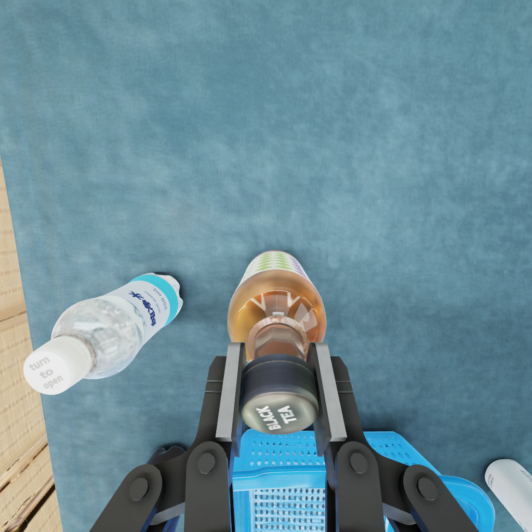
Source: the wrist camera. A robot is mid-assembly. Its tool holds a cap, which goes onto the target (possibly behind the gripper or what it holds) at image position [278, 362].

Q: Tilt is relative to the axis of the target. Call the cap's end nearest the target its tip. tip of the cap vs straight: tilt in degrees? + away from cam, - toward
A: -22°

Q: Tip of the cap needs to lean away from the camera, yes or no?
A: Yes
